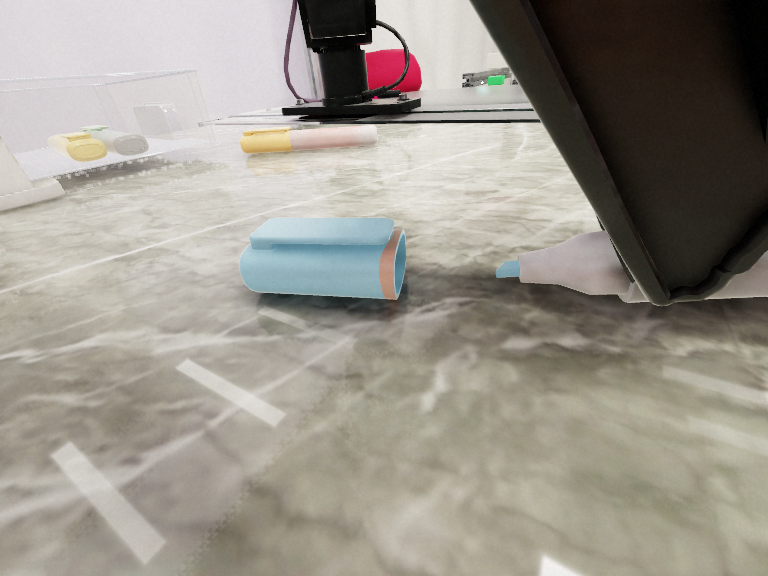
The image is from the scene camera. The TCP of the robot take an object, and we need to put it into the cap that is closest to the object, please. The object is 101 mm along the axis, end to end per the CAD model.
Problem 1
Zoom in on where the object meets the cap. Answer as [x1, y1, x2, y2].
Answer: [350, 100, 640, 390]
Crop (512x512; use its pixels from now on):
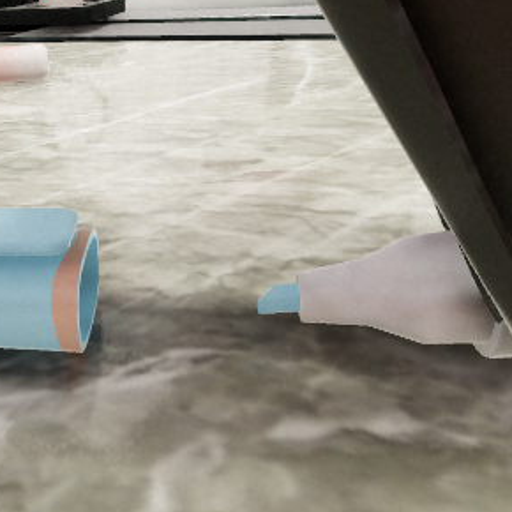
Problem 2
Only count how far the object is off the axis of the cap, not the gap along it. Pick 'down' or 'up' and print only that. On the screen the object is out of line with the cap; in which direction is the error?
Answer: down
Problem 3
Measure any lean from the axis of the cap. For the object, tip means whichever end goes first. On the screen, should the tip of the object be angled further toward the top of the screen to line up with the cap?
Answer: Yes
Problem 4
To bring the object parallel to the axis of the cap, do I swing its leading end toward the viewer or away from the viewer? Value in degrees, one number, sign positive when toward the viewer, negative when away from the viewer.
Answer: 7.1
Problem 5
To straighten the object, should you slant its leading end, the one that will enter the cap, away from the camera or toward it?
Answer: toward
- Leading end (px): (257, 303)
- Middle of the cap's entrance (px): (89, 287)
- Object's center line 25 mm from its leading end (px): (446, 288)
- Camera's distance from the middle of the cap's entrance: 9.2 cm
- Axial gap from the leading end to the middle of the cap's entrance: 26 mm
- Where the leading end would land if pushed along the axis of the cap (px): (90, 297)
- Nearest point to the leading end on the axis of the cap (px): (259, 292)
